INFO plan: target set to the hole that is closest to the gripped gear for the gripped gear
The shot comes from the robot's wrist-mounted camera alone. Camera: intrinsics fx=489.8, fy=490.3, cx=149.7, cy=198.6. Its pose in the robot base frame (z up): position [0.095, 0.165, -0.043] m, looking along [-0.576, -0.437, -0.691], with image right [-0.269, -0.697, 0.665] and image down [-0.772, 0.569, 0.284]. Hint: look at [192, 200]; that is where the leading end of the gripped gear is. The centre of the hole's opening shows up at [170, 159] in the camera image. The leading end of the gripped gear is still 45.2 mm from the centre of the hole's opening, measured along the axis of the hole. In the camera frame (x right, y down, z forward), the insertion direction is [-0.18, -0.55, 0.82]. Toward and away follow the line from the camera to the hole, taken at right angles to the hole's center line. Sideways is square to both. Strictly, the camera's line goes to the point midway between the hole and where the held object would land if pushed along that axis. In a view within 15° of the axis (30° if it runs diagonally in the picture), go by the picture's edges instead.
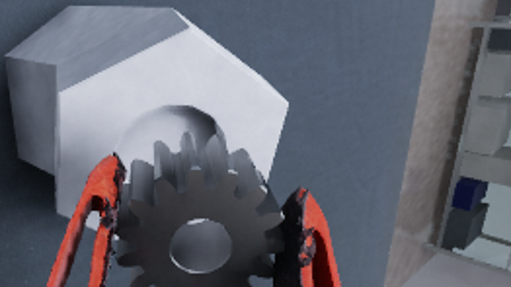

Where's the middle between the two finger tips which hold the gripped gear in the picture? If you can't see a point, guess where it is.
[200, 192]

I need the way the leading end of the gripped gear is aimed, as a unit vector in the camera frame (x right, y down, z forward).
[-0.01, -0.45, 0.89]

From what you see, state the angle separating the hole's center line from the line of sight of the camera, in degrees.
32 degrees

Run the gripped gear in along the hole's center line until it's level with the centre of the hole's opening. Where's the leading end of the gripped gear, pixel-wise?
[161, 132]

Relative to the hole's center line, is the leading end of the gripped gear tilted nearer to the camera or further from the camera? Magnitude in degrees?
further, 10 degrees

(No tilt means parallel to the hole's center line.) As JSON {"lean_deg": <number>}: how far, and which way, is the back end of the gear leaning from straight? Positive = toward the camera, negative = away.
{"lean_deg": 10}

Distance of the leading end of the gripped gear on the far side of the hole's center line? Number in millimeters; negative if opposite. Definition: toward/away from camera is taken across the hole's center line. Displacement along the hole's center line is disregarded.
-12.3

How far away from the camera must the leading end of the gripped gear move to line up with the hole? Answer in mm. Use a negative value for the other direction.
12.3

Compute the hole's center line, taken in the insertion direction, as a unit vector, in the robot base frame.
[0.00, -0.54, -0.84]

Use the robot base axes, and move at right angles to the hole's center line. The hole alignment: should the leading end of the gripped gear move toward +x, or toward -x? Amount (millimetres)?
-x, 12.3 mm

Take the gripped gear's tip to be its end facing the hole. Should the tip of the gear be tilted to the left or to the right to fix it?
The tip should be tilted to the left.

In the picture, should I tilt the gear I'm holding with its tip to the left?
Yes

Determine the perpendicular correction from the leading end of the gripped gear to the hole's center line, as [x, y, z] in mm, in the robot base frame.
[-12.3, -0.3, 0.2]

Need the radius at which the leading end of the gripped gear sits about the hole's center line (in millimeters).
12.3 mm
